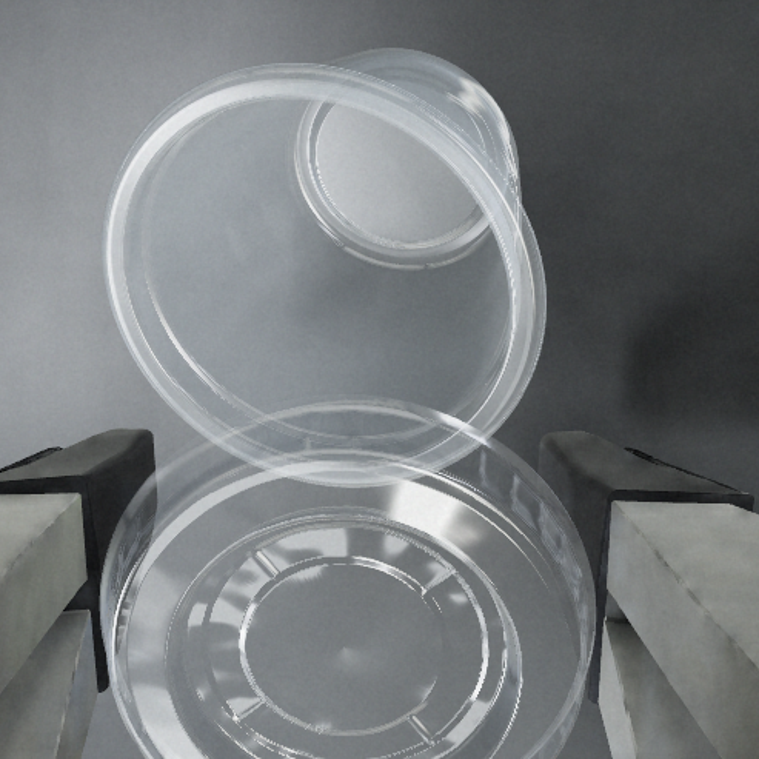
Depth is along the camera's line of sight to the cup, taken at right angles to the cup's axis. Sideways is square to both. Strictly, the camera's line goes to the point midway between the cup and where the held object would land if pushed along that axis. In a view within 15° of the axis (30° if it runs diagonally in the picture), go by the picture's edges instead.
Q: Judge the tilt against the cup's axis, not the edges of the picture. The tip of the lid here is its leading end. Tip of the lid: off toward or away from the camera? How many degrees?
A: Away, 10°
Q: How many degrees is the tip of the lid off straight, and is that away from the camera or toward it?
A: 10°, away from the camera
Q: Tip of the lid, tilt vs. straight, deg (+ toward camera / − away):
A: -10°
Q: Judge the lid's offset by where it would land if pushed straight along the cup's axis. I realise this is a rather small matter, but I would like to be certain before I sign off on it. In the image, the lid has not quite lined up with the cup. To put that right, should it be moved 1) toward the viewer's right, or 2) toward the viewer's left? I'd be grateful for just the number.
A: 2
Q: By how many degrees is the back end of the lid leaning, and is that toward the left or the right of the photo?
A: 12°, toward the right.
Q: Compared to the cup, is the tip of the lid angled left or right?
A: Left.
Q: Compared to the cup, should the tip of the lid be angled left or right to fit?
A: Right.
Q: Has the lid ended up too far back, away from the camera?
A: Yes
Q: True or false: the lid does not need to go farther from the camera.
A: True
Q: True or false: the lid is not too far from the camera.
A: False
